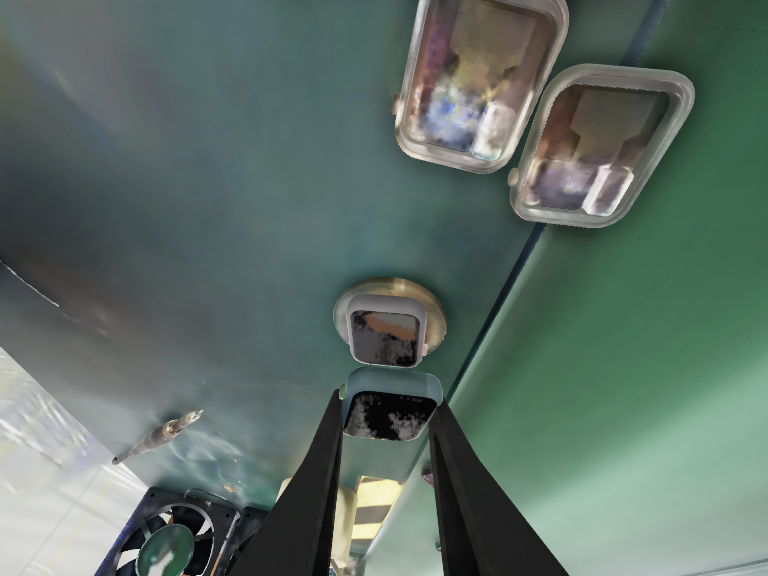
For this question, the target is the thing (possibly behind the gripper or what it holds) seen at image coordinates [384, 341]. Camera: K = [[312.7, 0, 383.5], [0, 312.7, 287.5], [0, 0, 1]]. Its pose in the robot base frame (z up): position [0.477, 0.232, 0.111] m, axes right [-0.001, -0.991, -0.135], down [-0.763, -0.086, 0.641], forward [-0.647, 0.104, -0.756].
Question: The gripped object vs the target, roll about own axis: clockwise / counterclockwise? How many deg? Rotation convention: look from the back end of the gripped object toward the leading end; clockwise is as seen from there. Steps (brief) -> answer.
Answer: Across its leading end, its midline runs from [343, 392] to [429, 402]
Matched to the target, that would run from [343, 397] to [431, 397]
So it's rolled about 13° clockwise
So: clockwise, 13 degrees
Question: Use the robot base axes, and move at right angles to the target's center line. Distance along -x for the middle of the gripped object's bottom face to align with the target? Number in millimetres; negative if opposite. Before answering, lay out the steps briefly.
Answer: Move right ≈ -4.8 mm, along [-0.09, -1.00, 0.00]
Move to the far side ≈ -3.2 mm, along [-1.00, 0.09, 0.00]
x: -4.8 × -0.09 + -3.2 × -1.0 = 3.6 mm
So: -3.6
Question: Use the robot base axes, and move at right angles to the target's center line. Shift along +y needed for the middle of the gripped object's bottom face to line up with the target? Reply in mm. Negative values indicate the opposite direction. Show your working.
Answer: Move right ≈ -4.8 mm, along [-0.09, -1.00, 0.00]
Move to the far side ≈ -3.2 mm, along [-1.00, 0.09, 0.00]
y: -4.8 × -1.0 + -3.2 × 0.09 = 4.5 mm
So: 4.5
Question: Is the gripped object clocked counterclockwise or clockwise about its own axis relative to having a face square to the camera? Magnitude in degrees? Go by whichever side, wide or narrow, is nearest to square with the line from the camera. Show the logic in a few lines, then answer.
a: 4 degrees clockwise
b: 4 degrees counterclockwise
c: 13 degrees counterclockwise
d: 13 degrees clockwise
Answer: Across its leading end, its midline runs from [343, 392] to [429, 402]
Square to the camera, that would run from [343, 397] to [431, 397]
So it's rolled about 13° clockwise
So: d
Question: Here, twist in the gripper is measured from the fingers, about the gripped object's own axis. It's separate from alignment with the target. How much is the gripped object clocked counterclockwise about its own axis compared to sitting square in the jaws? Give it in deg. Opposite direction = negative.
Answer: -10
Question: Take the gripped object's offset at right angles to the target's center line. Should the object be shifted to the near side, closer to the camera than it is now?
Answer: Yes
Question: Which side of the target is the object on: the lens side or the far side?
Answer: the far side
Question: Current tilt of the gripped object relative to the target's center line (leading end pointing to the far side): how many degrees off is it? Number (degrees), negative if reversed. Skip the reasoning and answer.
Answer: -1
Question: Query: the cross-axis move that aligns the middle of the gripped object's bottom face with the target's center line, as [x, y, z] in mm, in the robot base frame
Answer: [3.7, 4.5, 0.0]
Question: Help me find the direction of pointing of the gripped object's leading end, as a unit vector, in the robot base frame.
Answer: [0.02, 0.13, -0.99]
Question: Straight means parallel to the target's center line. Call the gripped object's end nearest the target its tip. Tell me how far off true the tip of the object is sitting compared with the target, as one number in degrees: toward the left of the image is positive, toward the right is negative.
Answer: 8°
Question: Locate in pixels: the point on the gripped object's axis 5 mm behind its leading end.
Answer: [387, 409]
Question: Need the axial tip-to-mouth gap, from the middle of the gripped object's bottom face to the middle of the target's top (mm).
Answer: 26.4 mm
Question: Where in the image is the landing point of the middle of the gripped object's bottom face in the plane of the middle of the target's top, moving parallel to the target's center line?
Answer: [394, 347]
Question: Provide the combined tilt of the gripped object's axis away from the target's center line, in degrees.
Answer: 8 degrees
